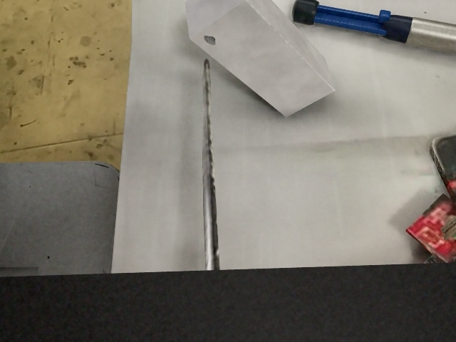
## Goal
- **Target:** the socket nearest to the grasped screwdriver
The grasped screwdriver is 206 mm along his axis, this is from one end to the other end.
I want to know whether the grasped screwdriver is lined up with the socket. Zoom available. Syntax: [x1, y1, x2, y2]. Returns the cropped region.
[150, 10, 250, 110]
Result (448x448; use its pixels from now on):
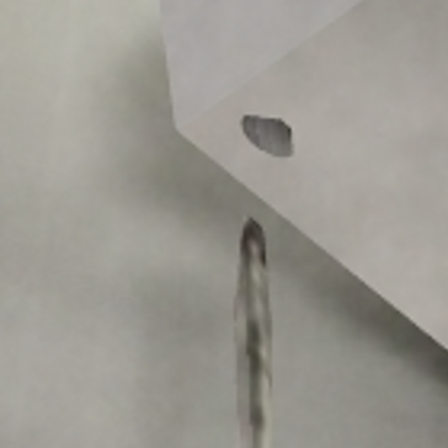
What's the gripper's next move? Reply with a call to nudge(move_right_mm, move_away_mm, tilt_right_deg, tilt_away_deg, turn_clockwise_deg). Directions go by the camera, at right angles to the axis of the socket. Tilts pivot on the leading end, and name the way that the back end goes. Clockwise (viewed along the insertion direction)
nudge(3.3, -2.6, 5, 2, 0)
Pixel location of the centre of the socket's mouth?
(270, 134)
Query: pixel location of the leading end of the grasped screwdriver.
(252, 221)
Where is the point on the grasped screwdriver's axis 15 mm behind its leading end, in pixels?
(254, 327)
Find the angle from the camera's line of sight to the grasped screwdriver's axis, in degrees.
44
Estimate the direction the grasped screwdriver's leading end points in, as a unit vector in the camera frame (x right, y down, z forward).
[-0.04, -0.84, 0.54]
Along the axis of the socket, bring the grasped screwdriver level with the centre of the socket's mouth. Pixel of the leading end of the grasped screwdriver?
(242, 157)
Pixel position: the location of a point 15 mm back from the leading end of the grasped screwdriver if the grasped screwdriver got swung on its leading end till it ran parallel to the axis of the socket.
(268, 329)
